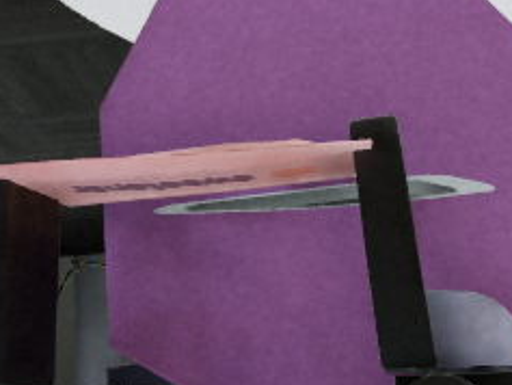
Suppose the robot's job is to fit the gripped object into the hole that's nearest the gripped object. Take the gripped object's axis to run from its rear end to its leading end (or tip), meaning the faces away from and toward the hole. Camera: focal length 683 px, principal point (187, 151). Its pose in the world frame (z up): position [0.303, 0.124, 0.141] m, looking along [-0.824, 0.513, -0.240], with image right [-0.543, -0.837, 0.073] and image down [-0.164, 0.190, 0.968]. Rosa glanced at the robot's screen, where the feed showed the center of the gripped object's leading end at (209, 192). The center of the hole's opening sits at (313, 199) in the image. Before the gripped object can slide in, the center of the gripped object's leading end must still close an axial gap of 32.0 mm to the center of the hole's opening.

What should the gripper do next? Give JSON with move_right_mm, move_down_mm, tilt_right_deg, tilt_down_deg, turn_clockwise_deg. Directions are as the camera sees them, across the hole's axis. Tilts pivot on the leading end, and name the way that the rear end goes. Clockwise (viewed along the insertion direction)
{"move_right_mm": 18.2, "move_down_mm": -2.7, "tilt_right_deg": 0, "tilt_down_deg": 1, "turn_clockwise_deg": 0}
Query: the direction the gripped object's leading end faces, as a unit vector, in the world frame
[-0.95, 0.30, 0.02]
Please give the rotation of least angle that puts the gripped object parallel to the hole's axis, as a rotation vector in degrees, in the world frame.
[0, -1, 0]
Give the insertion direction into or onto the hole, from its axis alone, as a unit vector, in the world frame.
[-0.95, 0.31, 0.00]
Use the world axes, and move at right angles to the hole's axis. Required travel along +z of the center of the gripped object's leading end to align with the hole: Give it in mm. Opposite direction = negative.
-1.3
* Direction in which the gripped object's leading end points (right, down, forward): [0.27, 0.23, 0.94]
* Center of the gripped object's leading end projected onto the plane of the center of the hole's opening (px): (239, 213)
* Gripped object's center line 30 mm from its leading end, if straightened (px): (165, 162)
